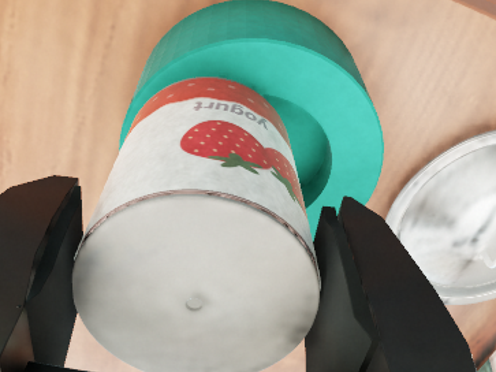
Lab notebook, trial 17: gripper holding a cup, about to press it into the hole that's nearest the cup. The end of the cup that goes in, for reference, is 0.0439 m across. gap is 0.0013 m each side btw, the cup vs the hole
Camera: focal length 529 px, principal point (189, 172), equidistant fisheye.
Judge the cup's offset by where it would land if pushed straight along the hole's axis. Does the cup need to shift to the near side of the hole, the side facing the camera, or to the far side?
far
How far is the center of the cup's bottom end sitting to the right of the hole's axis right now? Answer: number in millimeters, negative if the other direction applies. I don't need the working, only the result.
-12.2
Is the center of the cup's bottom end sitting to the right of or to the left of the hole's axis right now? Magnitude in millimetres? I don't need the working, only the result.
12.2 mm left
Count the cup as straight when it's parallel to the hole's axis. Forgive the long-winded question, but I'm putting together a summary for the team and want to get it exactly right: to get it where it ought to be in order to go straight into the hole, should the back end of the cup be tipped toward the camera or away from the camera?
Away
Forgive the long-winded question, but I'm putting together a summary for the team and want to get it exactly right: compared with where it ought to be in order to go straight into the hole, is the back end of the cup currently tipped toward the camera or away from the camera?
Toward
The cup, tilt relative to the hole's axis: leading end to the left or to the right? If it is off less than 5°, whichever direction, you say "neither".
neither
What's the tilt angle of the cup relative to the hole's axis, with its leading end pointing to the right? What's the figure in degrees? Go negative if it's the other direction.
-1
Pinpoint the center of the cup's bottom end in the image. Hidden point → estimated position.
(208, 152)
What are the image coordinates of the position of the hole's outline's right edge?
(331, 169)
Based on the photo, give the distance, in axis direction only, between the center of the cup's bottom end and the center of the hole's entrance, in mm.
5.7
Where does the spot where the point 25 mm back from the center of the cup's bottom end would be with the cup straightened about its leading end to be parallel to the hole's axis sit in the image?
(202, 212)
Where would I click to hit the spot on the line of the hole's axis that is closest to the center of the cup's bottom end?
(251, 177)
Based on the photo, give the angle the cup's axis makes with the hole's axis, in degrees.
8
